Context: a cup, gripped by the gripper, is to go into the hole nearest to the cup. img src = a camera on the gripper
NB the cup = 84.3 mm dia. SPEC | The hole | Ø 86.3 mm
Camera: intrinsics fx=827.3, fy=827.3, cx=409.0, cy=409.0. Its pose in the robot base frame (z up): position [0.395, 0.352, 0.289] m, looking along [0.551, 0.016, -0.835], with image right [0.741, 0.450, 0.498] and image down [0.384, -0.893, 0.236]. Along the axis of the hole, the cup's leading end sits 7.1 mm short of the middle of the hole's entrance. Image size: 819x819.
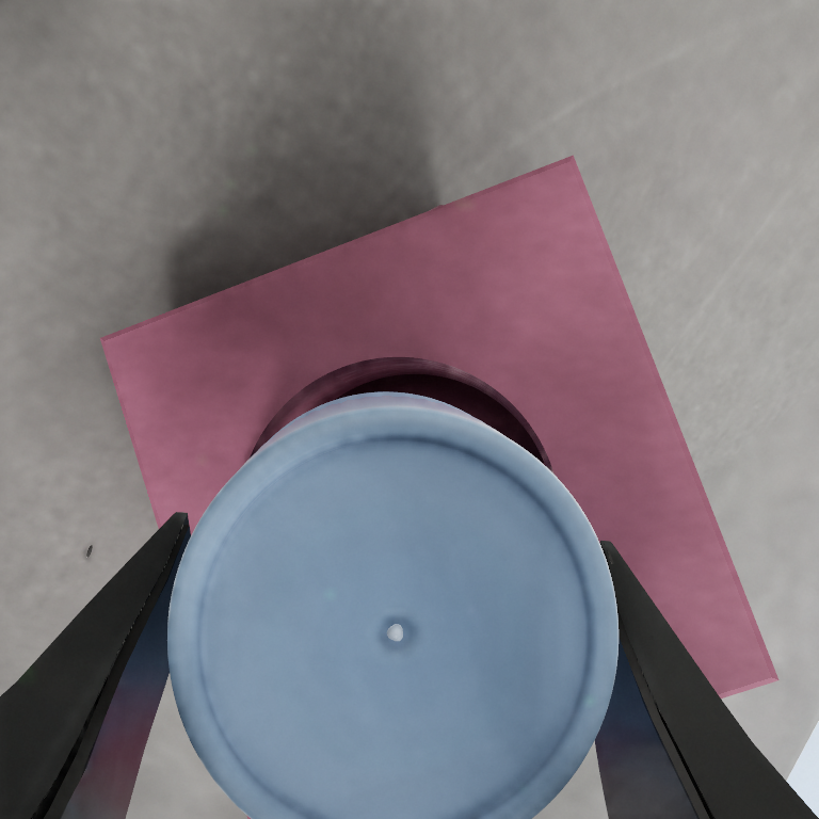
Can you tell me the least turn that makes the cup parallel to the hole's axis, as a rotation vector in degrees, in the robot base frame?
[3, -8, 3]

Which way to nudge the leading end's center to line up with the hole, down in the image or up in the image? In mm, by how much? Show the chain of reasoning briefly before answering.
Leading end at (386, 557), hole at (395, 519)
Gap along the axis ≈ 7.1 mm
Pushed straight in, it lands at (390, 554)
Its miss has a component of 35.5 px down in the image
Scale that way ≈ 3.84 px/mm
Offset = 35.5 / 3.84 = 9.2 mm
So: up, 9.2 mm

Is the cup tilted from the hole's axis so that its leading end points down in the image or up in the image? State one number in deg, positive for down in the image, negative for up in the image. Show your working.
Leading end at (386, 557)
50 mm back along its center line: (388, 580)
If it were straight, that would be at (346, 581)
The difference has a component of 1.6 px up in the image
At about 5.22 px/mm, that's 1.6 / 5.22 = 0.3 mm
Its rear end leans asin(0.3 / 50) = 0° that way
So: 0

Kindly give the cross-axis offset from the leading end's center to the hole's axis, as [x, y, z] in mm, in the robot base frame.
[-2.3, 8.8, -2.1]

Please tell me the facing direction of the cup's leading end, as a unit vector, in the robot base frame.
[0.56, -0.08, -0.83]

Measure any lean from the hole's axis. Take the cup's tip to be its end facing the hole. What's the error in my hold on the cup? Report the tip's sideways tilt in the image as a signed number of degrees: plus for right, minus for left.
-9°

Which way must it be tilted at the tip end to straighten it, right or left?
right
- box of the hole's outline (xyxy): [237, 357, 560, 686]
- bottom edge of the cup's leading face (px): (385, 728)
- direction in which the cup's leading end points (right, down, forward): [-0.04, 0.09, 1.00]
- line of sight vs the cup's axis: 5°
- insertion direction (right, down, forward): [0.13, 0.08, 0.99]
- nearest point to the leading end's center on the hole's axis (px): (391, 520)
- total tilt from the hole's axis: 9°
